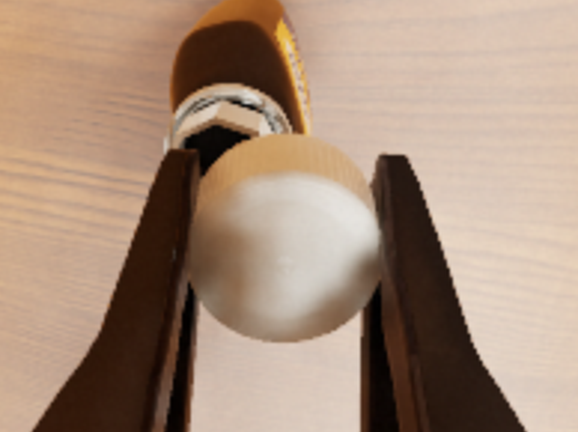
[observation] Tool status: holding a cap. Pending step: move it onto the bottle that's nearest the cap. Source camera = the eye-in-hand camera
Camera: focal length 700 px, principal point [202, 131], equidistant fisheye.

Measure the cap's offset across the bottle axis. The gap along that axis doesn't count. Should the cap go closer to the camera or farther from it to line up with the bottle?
Farther
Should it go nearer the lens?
No
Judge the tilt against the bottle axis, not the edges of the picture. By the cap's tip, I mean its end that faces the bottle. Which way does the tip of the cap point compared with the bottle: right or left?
Left
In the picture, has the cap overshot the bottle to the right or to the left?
It has overshot to the right.
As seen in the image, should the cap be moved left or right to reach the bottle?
Left
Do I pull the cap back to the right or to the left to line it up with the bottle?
left
